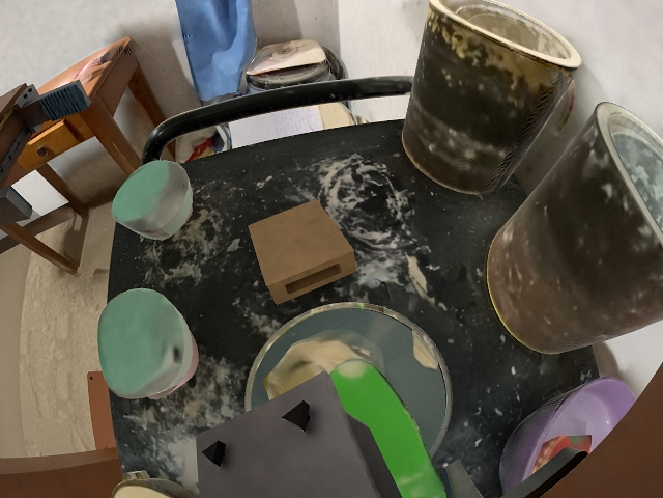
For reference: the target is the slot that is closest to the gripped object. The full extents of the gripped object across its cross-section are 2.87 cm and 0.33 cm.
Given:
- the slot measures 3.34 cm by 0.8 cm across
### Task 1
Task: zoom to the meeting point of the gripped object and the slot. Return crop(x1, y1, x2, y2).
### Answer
crop(120, 148, 470, 498)
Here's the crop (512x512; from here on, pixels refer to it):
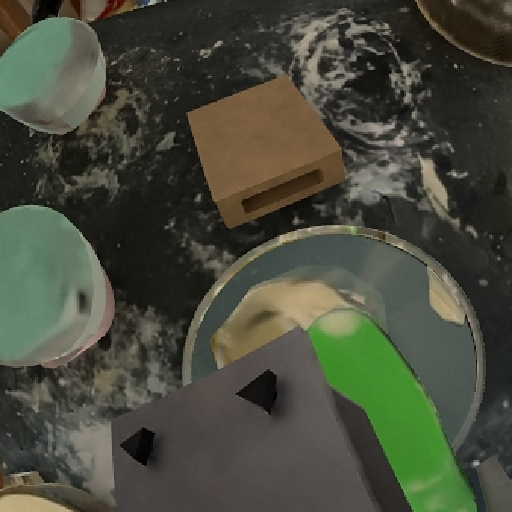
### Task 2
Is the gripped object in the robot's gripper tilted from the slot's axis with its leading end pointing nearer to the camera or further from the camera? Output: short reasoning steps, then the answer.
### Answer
If it were straight, the gripped object would be seen about 64° from end-on
It's seen about 73° from end-on
Its tail end leans 73 - 64 = 9° further from the camera, so its leading end points nearer to the camera
Final answer: Nearer
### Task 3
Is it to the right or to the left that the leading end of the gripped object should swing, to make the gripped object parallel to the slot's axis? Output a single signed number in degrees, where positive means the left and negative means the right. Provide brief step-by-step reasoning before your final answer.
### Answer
Leading end at (328, 311)
50 mm back along its center line: (409, 455)
If it were straight, that would be at (406, 457)
The difference has a component of 2.9 px to the right
At about 3.8 px/mm, that's 2.9 / 3.8 = 0.8 mm
Its tail end leans asin(0.8 / 50) = 1° that way, so its leading end points to the left
Final answer: -1
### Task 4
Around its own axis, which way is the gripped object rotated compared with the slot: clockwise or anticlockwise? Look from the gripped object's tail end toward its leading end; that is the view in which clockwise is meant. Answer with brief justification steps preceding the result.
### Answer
Across its leading end, its midline runs from (310, 318) to (346, 304)
Matched to the slot, that would run from (310, 320) to (346, 302)
So it's rolled about 15° clockwise
Final answer: Clockwise
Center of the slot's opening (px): (283, 191)
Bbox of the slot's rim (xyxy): [239, 167, 324, 214]
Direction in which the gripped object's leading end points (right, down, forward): [-0.42, -0.67, 0.61]
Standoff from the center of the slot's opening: 53.6 mm
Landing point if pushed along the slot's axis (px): (272, 196)
